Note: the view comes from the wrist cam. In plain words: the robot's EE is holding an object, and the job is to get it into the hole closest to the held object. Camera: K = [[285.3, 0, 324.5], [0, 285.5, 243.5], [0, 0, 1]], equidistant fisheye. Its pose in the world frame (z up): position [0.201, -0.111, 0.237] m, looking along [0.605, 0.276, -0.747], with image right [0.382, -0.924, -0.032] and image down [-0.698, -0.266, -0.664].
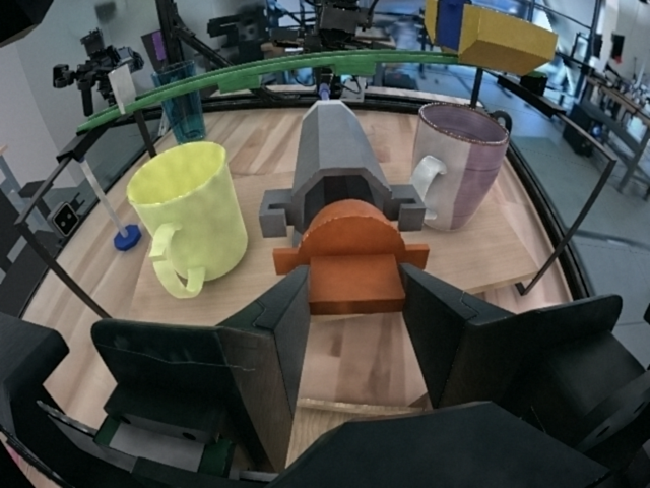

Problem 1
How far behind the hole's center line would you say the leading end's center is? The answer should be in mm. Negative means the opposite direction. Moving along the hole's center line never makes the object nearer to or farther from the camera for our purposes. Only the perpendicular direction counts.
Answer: 6

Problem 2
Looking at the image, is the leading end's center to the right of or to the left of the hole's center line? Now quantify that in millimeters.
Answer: 2 mm right

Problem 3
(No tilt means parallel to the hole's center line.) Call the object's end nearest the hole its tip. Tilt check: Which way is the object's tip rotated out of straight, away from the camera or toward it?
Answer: The tip is rotated 3° away from the camera.

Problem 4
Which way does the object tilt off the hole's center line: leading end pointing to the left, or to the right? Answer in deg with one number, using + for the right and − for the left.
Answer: 1

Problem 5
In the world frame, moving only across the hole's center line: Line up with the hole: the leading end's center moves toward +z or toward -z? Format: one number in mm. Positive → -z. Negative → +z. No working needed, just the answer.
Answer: -5

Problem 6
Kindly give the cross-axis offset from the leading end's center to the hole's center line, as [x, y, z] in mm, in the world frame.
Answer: [-0.2, 2.4, 5.4]

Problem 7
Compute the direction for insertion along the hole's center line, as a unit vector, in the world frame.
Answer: [0.90, 0.41, -0.14]

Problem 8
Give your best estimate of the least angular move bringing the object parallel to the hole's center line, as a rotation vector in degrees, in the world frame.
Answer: [2, -3, 1]
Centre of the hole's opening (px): [342, 212]
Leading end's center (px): [348, 232]
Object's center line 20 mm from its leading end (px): [352, 260]
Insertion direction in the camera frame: [-0.03, -0.65, 0.76]
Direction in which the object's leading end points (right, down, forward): [0.00, -0.60, 0.80]
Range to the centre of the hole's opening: 13.9 cm
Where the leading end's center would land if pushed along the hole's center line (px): [346, 221]
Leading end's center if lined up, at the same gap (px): [344, 223]
